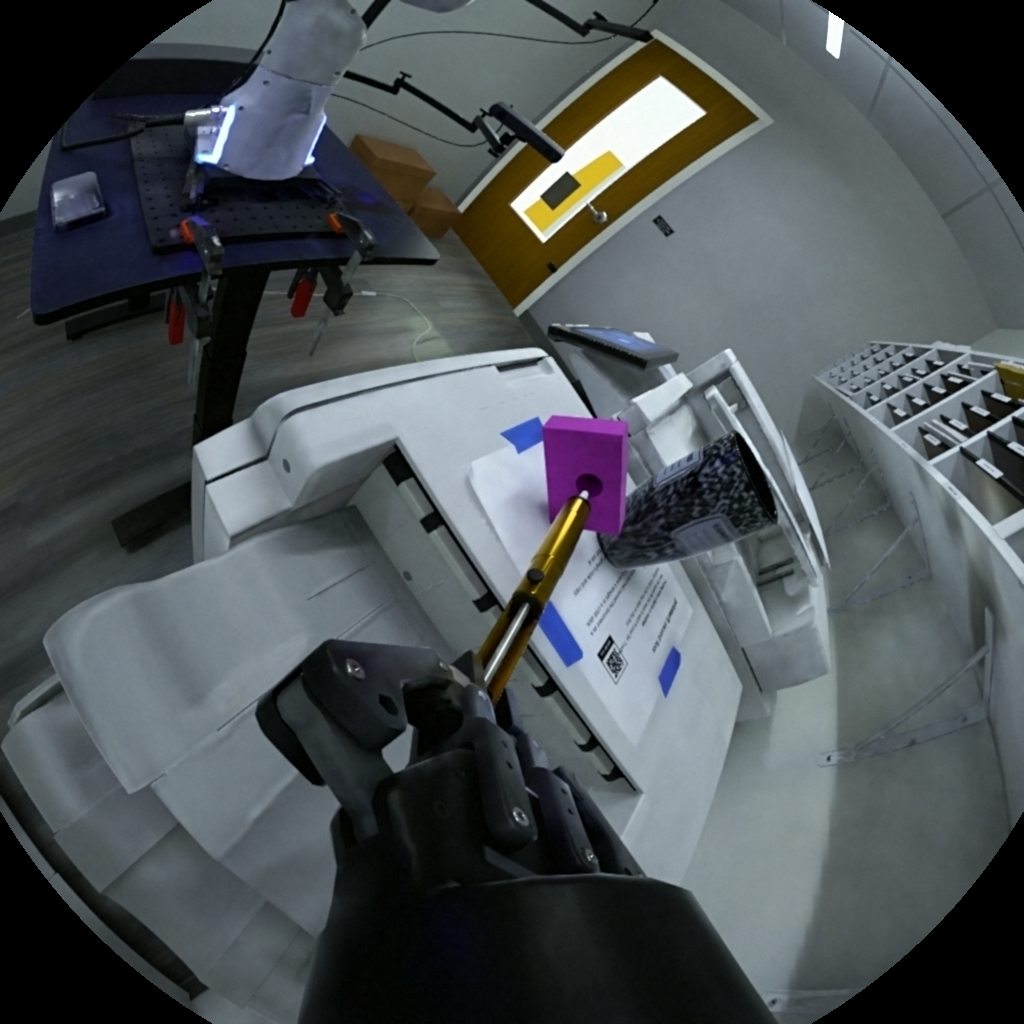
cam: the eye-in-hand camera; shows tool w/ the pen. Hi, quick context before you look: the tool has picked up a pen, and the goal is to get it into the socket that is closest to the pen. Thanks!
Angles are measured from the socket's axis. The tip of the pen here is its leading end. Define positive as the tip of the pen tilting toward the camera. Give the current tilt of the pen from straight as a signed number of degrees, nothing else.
-6
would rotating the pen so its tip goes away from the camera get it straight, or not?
no
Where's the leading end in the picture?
(585, 493)
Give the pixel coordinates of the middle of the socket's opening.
(589, 485)
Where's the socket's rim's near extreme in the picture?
(594, 475)
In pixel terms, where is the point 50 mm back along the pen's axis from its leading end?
(566, 529)
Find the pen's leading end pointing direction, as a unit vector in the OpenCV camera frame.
[0.38, -0.49, 0.78]
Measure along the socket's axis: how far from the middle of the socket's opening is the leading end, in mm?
11.3 mm
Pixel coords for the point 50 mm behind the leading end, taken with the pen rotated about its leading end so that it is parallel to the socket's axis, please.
(564, 535)
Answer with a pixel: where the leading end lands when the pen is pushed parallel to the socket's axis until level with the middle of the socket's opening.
(589, 485)
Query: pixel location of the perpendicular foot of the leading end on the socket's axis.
(585, 493)
